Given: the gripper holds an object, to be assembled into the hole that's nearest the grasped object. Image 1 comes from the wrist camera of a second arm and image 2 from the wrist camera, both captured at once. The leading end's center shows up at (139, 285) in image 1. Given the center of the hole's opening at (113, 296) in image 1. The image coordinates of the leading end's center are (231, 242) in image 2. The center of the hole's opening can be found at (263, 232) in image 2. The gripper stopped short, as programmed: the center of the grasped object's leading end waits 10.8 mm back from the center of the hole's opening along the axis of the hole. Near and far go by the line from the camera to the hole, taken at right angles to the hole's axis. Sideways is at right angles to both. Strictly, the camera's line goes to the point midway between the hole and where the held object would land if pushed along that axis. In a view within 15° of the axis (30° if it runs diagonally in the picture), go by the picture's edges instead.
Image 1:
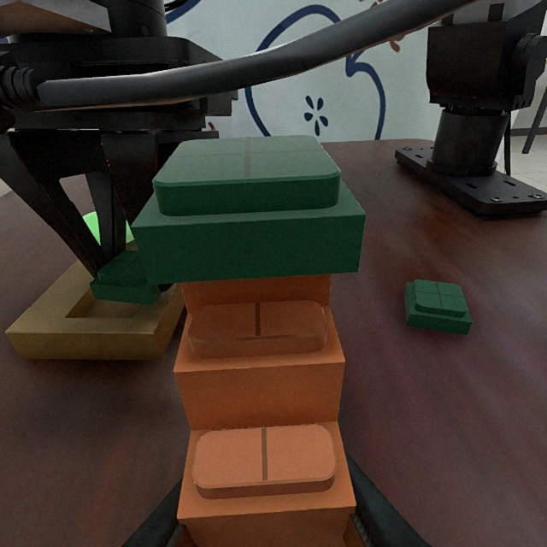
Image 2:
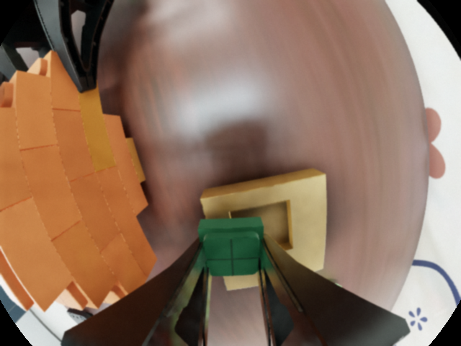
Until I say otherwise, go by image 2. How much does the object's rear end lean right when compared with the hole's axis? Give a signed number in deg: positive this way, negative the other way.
-1
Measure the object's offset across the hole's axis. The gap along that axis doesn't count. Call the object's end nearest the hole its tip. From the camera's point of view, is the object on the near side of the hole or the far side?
The near side.
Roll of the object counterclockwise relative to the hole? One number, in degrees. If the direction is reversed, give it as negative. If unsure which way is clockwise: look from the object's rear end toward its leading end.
-8
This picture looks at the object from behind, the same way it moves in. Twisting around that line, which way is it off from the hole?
Clockwise.
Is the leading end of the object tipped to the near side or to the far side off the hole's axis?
Near side
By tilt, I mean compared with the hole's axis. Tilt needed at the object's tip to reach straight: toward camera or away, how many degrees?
Away, 4°
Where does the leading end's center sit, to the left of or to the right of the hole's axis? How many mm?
19.3 mm left
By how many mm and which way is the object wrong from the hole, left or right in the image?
19.3 mm left
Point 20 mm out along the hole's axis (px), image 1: (102, 266)
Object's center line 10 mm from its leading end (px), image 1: (135, 269)
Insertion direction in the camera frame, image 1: [0.03, 0.83, 0.56]
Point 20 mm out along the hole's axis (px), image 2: (270, 251)
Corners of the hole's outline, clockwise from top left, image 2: (228, 211), (289, 199), (293, 248), (239, 260)
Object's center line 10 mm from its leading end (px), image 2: (232, 253)
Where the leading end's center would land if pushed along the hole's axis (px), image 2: (231, 232)
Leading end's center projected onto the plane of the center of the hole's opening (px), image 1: (144, 301)
